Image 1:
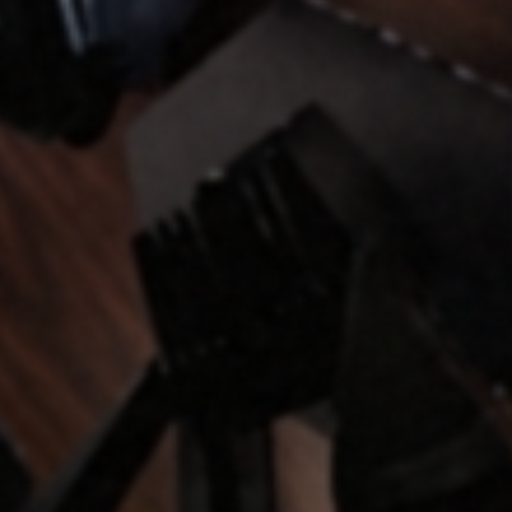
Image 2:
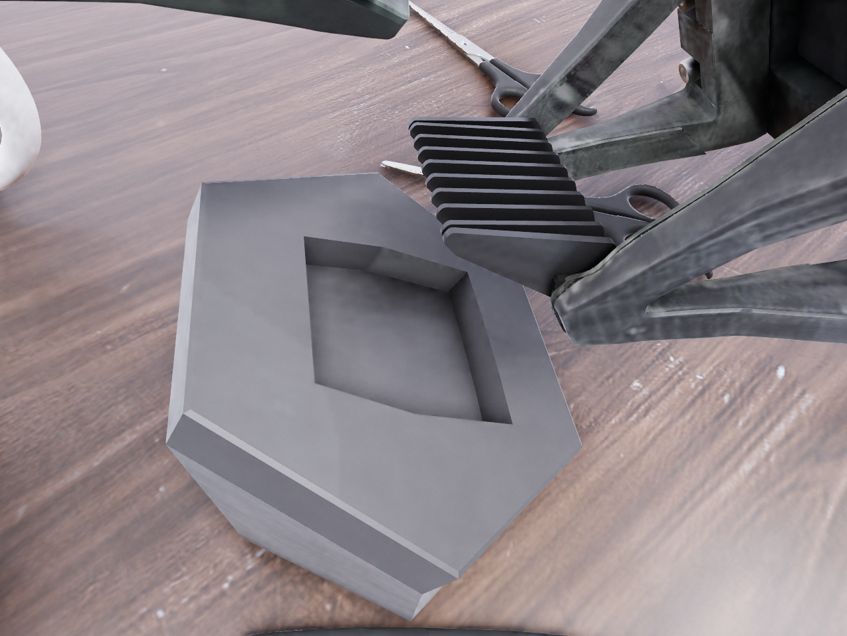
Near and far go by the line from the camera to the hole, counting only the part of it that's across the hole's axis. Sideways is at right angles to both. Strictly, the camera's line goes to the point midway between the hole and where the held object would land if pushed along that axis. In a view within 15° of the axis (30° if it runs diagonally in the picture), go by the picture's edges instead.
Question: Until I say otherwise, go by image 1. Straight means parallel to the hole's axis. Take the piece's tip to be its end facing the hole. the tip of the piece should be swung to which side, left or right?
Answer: right
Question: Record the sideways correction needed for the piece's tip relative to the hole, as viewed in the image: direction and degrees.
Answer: Right, 7°
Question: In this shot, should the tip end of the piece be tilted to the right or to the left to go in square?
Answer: It should be tilted to the right.
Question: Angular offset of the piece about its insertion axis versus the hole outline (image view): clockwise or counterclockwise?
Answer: clockwise
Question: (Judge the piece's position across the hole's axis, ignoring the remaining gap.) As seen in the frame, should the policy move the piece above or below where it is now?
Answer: Above
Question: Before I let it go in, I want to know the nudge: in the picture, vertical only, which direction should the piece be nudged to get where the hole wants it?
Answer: Up
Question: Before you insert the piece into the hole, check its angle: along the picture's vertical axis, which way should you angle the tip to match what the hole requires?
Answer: Down
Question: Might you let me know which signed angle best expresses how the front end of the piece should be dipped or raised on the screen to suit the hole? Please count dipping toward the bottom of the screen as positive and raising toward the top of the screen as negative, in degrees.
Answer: +2°
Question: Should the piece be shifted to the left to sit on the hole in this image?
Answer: Yes
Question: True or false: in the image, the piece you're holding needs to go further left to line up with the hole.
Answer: True
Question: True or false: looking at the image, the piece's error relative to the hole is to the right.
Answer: True
